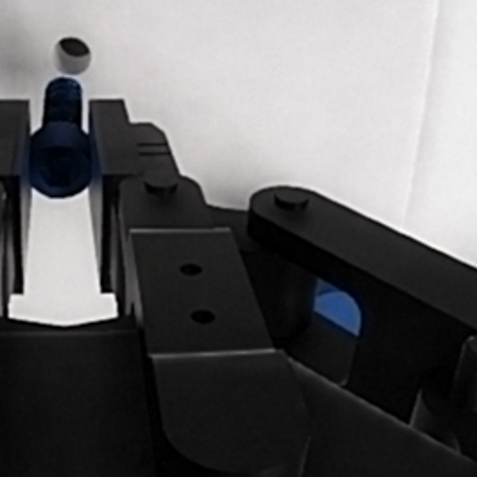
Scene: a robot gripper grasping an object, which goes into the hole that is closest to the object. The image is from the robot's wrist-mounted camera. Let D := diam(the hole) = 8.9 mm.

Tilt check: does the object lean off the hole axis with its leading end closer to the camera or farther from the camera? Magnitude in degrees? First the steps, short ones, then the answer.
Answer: Leading end at (63, 92)
20 mm back along its center line: (60, 147)
If it were straight, that would be at (50, 127)
The difference has a component of 15.8 px farther from the camera
At about 4.73 px/mm, that's 15.8 / 4.73 = 3.3 mm
Its back end leans asin(3.3 / 20) = 9° that way, so its leading end points closer to the camera
Answer: 9 deg closer
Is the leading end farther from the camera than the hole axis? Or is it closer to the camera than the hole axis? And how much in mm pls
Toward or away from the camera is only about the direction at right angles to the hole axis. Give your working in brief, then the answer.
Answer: Leading end at (63, 92), hole at (70, 56)
Gap along the axis ≈ 11.0 mm
Pushed straight in, it lands at (69, 75)
Its miss has a component of 18.1 px farther from the camera
Scale that way ≈ 4.19 px/mm
Offset = 18.1 / 4.19 = 4.3 mm
Answer: 4.3 mm farther
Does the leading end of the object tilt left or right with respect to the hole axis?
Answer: left
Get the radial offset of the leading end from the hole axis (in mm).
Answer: 4.5
